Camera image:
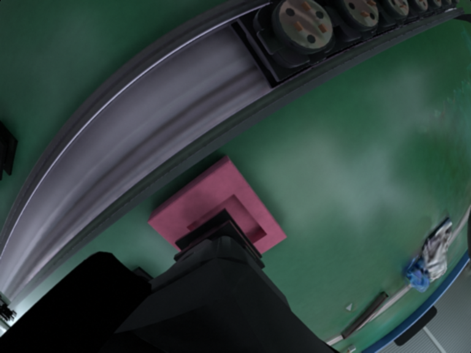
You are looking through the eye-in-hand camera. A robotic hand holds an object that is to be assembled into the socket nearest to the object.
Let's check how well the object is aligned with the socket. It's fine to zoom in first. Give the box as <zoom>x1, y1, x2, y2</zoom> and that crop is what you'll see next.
<zoom>130, 140, 310, 320</zoom>
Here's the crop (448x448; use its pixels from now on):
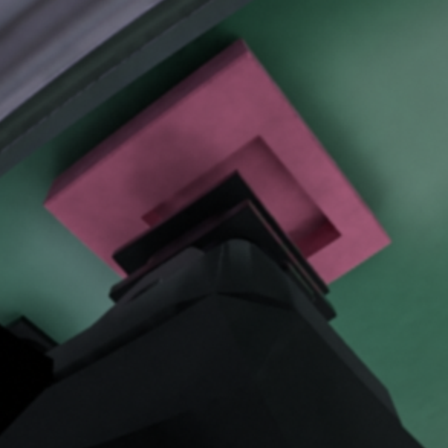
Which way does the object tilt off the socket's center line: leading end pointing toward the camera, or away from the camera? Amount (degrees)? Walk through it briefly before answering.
If it were straight, the object would be seen about 40° from end-on
It's seen about 29° from end-on
Its rear end leans 40 - 29 = 11° toward the camera, so its leading end points away from the camera
Answer: Away, 11 degrees
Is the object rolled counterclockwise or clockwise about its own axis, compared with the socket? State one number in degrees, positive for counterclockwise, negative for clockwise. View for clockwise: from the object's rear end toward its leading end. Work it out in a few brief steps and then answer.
Across its leading end, its midline runs from (163,307) to (285,231)
Matched to the socket, that would run from (165,309) to (283,229)
So it's rolled about 2° clockwise
Answer: -2
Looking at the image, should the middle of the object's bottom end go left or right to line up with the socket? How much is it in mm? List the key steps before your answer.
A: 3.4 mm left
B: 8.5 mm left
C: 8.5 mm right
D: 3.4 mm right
Leading end at (222,271), socket at (245,228)
Gap along the axis ≈ 17.4 mm
Pushed straight in, it lands at (217,234)
Its miss has a component of 28.2 px left
Scale that way ≈ 3.33 px/mm
Offset = 28.2 / 3.33 = 8.5 mm
Answer: C
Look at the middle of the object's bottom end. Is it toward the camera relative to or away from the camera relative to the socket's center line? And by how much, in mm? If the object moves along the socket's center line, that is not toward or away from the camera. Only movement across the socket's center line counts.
Away, 0.7 mm
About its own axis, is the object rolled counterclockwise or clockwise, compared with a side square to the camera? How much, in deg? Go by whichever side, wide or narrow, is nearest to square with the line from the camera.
Counterclockwise, 34 degrees
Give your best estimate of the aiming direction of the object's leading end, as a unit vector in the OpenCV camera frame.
[-0.10, -0.15, 0.98]
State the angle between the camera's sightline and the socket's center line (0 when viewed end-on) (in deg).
36 degrees
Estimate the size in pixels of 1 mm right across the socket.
3.3
